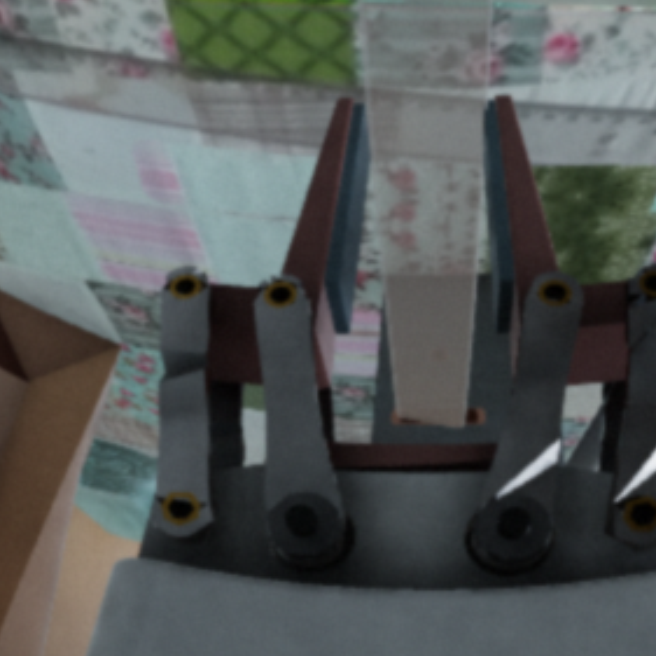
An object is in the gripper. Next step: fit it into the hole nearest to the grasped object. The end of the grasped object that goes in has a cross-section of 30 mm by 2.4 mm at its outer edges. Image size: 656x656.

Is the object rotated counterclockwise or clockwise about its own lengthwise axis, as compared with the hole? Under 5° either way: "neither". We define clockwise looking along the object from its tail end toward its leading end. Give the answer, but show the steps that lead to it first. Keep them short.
Across its leading end, its midline runs from [398, 415] to [462, 427]
Matched to the hole, that would run from [396, 420] to [463, 421]
So it's rolled about 12° clockwise
Answer: clockwise
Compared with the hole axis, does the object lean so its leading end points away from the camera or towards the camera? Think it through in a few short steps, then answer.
If it were straight, the object would be seen about 22° from end-on
It's seen about 27° from end-on
Its tail end leans 27 - 22 = 5° away from the camera, so its leading end points towards the camera
Answer: towards
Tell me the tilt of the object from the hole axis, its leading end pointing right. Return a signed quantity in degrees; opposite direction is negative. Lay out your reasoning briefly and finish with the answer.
Leading end at [430, 421]
50 mm back along its center line: [429, 365]
If it were straight, that would be at [427, 375]
The difference has a component of 3.0 px right
At about 2.67 px/mm, that's 3.0 / 2.67 = 1.1 mm
Its tail end leans asin(1.1 / 50) = 1° that way, so its leading end points left
Answer: -1
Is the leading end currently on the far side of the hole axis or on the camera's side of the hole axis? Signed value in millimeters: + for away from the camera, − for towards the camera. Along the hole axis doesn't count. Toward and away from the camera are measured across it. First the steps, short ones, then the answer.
Leading end at [430, 421], hole at [438, 416]
Gap along the axis ≈ 1.3 mm
Pushed straight in, it lands at [430, 422]
Its miss has a component of 5.6 px towards the camera
Scale that way ≈ 1.98 px/mm
Offset = 5.6 / 1.98 = 2.8 mm
Answer: -2.8
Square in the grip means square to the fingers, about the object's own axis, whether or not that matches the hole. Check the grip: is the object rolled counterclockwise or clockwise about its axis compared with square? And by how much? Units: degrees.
clockwise, 13°
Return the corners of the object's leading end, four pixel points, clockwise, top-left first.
[398, 413], [463, 425], [462, 429], [397, 417]
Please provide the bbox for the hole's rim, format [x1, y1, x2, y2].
[398, 409, 478, 423]
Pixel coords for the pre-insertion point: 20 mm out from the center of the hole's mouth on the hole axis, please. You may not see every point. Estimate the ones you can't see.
[437, 399]
